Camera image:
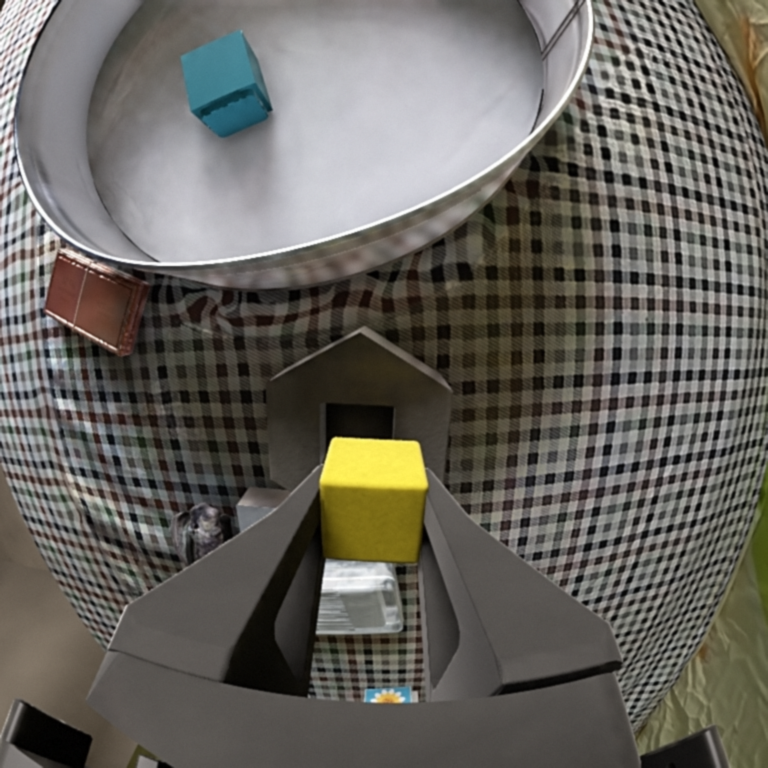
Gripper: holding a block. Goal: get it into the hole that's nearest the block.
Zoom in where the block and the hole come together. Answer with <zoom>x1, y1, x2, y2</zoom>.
<zoom>250, 370, 490, 610</zoom>
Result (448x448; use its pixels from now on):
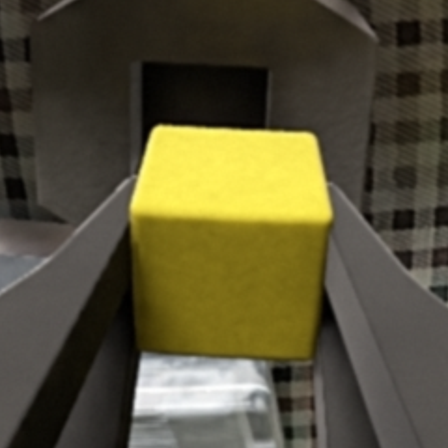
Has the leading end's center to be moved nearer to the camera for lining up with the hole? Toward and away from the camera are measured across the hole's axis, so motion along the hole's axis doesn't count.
no
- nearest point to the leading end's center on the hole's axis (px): (184, 201)
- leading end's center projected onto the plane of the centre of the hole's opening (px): (236, 127)
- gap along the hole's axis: 34.8 mm
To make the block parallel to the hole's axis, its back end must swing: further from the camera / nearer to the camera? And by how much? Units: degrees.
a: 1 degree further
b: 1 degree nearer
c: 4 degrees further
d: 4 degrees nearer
d
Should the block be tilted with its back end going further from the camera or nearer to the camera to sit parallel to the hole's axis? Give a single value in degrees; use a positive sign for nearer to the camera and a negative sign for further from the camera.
4
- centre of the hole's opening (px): (198, 130)
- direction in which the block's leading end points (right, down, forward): [0.01, -0.28, 0.96]
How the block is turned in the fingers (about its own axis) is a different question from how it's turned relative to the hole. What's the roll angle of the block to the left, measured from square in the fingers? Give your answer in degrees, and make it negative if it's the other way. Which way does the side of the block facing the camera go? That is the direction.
-1
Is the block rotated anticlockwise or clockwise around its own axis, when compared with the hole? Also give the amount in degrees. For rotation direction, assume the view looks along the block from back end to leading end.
0 degrees
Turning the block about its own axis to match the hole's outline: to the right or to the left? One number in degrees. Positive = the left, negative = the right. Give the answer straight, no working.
0
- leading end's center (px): (231, 197)
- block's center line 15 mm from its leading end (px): (228, 246)
